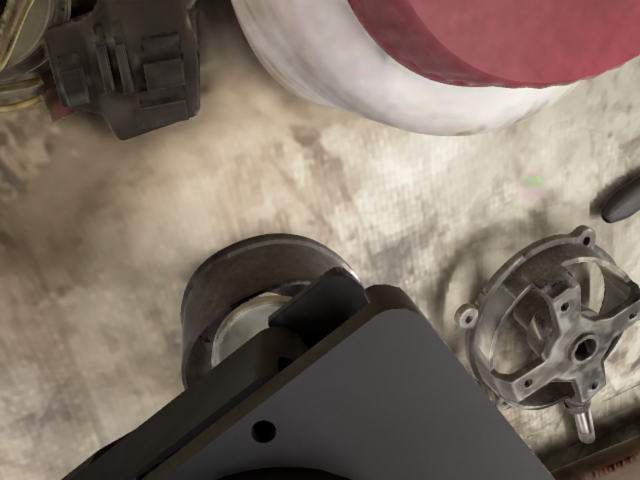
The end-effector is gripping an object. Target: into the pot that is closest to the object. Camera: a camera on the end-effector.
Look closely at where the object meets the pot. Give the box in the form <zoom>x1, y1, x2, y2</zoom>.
<zoom>110, 150, 440, 480</zoom>
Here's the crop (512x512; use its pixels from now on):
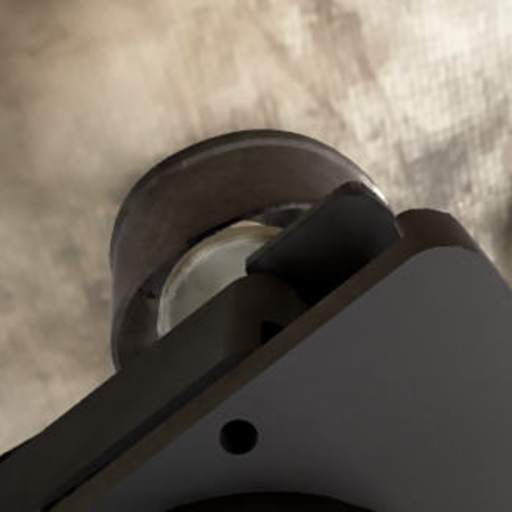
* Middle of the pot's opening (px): [270, 346]
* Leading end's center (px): [255, 313]
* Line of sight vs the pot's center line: 34.4°
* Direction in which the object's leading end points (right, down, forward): [-0.13, -0.32, 0.94]
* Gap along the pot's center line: 4.7 mm
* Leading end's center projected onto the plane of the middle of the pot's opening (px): [251, 303]
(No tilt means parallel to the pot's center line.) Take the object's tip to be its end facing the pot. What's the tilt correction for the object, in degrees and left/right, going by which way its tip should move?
8.7° left
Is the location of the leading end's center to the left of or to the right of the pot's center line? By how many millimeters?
Left, 0.3 mm
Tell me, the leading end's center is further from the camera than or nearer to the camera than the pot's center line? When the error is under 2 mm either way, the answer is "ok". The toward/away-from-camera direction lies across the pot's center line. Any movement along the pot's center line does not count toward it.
Nearer
